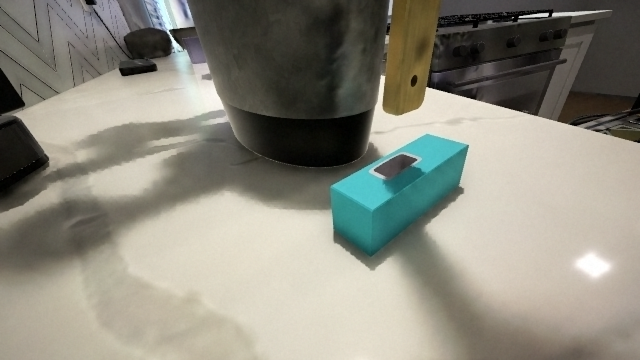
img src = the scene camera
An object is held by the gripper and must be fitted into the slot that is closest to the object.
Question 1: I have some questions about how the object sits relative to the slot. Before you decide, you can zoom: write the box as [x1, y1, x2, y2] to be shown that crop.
[260, 0, 540, 280]
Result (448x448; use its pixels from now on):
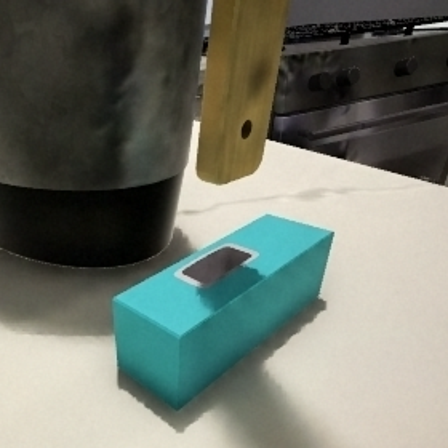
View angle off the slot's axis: 61 deg
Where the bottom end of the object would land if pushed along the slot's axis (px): (219, 265)
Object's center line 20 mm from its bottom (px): (236, 104)
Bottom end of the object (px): (226, 178)
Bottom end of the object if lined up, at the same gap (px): (223, 177)
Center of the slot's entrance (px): (216, 263)
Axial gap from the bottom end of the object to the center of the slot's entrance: 29.2 mm
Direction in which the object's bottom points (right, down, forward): [0.04, 0.85, 0.52]
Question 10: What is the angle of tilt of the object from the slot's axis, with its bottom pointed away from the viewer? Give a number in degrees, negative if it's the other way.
-2
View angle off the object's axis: 74 deg
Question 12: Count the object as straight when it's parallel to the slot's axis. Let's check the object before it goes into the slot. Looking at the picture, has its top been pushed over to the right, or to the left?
Right
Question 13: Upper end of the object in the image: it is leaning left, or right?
right
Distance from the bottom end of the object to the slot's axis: 1.5 mm
